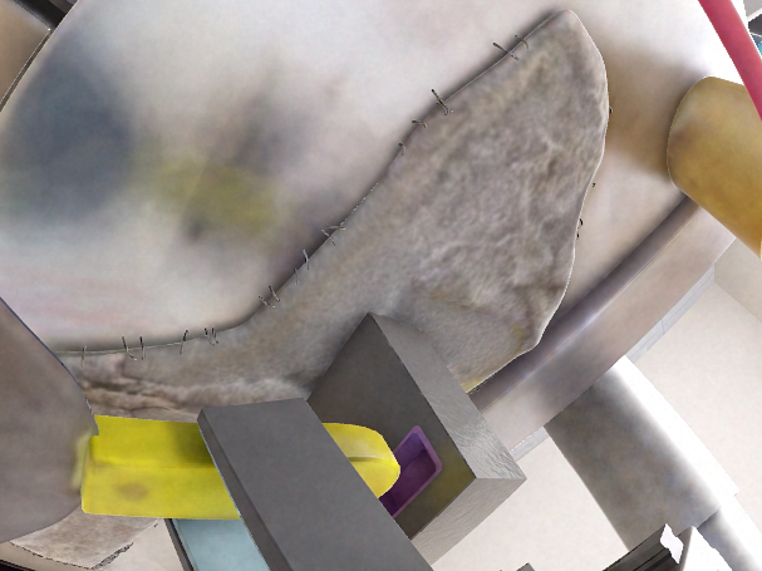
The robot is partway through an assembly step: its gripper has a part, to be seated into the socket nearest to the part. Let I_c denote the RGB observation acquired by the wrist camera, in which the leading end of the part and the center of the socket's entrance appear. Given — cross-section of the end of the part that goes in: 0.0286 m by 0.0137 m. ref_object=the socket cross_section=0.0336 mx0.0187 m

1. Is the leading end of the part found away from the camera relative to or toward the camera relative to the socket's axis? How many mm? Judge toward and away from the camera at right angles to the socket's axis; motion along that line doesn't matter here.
toward, 6.8 mm

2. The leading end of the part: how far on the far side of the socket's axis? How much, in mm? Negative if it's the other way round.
-6.8

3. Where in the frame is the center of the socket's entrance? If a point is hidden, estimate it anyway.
(399, 478)

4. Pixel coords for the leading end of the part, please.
(385, 470)

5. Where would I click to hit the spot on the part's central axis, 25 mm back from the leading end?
(323, 473)

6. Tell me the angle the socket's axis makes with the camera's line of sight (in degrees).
47°

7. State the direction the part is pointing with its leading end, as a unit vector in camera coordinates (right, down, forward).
[0.80, 0.19, 0.57]

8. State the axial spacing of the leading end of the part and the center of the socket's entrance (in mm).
13.1 mm

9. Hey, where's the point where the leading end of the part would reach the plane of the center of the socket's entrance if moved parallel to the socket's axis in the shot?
(412, 472)
